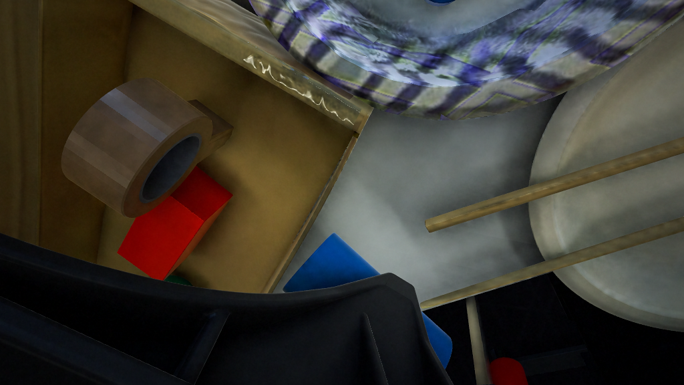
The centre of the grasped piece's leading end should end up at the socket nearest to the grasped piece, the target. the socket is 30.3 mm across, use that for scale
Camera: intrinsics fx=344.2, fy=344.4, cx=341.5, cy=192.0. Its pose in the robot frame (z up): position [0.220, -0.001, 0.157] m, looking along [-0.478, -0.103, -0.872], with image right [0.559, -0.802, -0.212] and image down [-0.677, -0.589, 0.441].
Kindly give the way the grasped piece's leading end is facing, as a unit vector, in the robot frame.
[-0.01, 0.98, -0.22]
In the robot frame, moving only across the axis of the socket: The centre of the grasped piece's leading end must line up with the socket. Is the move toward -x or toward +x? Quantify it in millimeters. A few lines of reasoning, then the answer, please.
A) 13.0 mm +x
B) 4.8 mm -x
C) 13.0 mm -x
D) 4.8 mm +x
Move toward the bottom of the picture ≈ 1.0 mm, along [-0.75, 0.00, 0.66]
Move away from the viewer ≈ 6.2 mm, along [-0.66, 0.00, -0.75]
x: 1.0 × -0.75 + 6.2 × -0.66 = -4.8 mm
=> B
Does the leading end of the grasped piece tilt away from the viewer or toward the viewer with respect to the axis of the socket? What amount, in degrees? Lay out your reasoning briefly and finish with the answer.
If it were straight, the grasped piece would be seen about 98° from end-on
It's seen about 88° from end-on
Its tail end leans 98 - 88 = 10° toward the viewer, so its leading end points away from the viewer
=> 10° away
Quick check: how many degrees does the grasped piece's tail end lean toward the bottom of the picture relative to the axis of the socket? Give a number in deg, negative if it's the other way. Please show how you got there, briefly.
Leading end at (308,260)
10 mm back along its center line: (327,277)
If it were straight, that would be at (329,274)
The difference has a component of 3.5 px toward the bottom of the picture
At about 2.64 px/mm, that's 3.5 / 2.64 = 1.3 mm
Its tail end leans asin(1.3 / 10) = 7° that way, so its leading end points toward the top of the picture
=> 7
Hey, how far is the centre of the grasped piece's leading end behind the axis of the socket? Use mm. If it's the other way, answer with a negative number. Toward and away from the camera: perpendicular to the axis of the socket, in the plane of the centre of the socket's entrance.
-6.2
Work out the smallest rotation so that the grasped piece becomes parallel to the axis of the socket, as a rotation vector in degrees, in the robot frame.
[12, 0, -1]
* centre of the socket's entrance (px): (172,168)
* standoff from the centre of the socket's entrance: 63.0 mm
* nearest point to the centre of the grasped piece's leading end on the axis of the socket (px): (305,261)
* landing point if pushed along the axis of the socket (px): (169,162)
